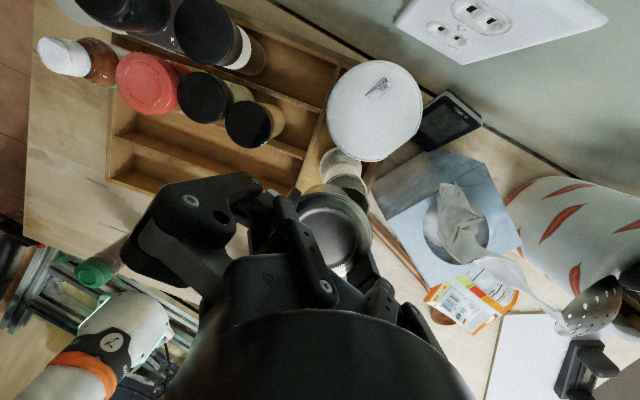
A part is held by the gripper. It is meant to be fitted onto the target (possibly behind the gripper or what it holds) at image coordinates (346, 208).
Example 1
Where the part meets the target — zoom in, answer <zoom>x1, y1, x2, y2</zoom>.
<zoom>270, 140, 410, 280</zoom>
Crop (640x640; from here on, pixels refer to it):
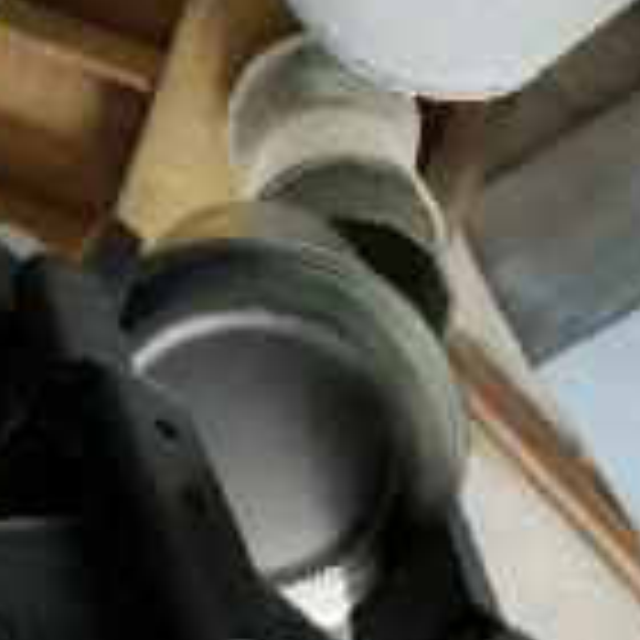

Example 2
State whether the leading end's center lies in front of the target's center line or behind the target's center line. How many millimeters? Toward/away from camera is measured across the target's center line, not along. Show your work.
Leading end at [249, 318], target at [349, 311]
Gap along the axis ≈ 6.9 mm
Pushed straight on, it lands at [250, 305]
Its miss has a component of 10.9 px toward the viewer
Scale that way ≈ 4.6 px/mm
Offset = 10.9 / 4.6 = 2.4 mm
Answer: in front, 2.4 mm

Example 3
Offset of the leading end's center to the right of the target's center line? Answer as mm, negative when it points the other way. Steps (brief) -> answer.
Leading end at [249, 318], target at [349, 311]
Gap along the axis ≈ 6.9 mm
Pushed straight on, it lands at [250, 305]
Its miss has a component of 98.4 px to the left
Scale that way ≈ 5.0 px/mm
Offset = 98.4 / 5.0 = 19.7 mm
Answer: -19.7

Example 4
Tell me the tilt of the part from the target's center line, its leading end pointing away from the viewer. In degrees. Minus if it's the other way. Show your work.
If it were straight, the part would be seen about 24° from end-on
It's seen about 20° from end-on
Its rear end leans 24 - 20 = 4° toward the viewer, so its leading end points away from the viewer
Answer: 4

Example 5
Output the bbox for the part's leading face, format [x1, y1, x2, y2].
[126, 198, 374, 431]

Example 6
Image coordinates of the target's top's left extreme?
[243, 316]

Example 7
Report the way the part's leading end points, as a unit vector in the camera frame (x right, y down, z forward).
[0.03, -0.30, 0.95]

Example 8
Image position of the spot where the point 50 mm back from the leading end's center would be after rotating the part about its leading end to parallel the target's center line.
[243, 448]

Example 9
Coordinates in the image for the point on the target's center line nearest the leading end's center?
[351, 325]

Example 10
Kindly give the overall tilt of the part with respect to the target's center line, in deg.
4°
